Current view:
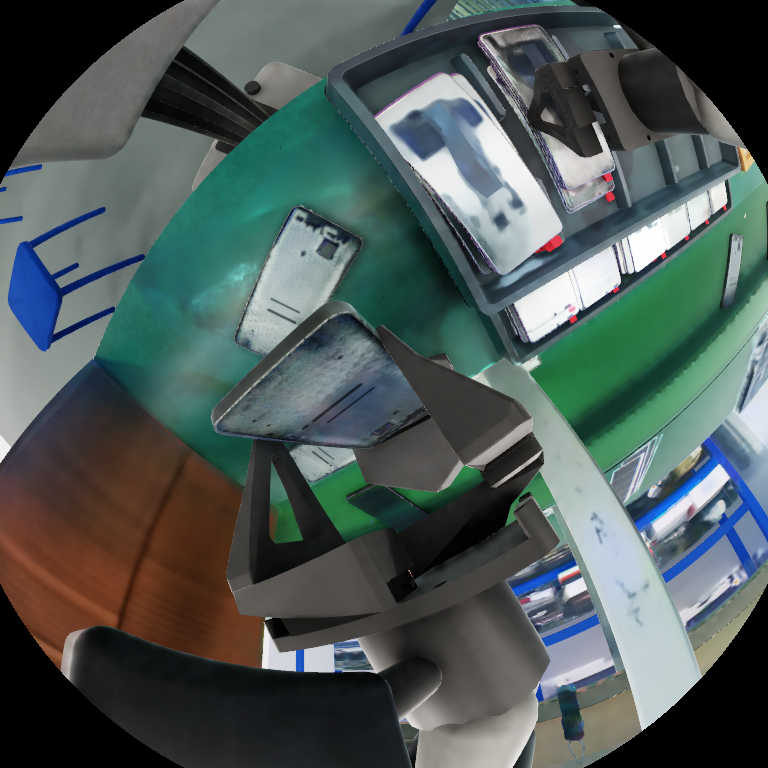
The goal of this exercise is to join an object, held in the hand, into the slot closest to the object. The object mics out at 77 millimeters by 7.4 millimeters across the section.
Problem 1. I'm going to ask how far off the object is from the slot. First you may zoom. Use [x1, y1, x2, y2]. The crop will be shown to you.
[210, 310, 510, 610]
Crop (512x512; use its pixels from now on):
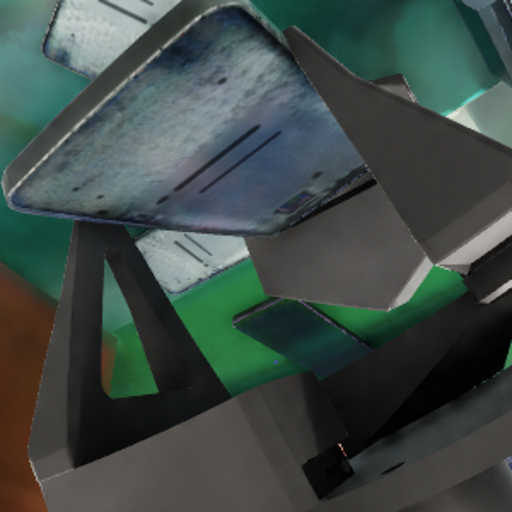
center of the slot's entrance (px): [334, 192]
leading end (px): [329, 190]
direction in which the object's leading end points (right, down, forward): [0.37, 0.23, 0.90]
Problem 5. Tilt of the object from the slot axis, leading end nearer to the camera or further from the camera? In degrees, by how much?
further, 1°
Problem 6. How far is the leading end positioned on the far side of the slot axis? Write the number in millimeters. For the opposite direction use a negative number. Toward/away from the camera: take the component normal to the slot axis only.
1.8
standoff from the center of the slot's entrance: 2.4 mm
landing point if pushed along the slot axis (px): [330, 191]
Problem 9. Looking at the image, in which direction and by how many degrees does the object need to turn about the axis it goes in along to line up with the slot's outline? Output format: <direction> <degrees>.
clockwise 8
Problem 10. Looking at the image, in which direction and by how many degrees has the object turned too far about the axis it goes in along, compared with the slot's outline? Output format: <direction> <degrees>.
counterclockwise 8
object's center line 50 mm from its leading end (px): [290, 176]
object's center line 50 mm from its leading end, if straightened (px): [288, 176]
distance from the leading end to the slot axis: 1.8 mm
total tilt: 1°
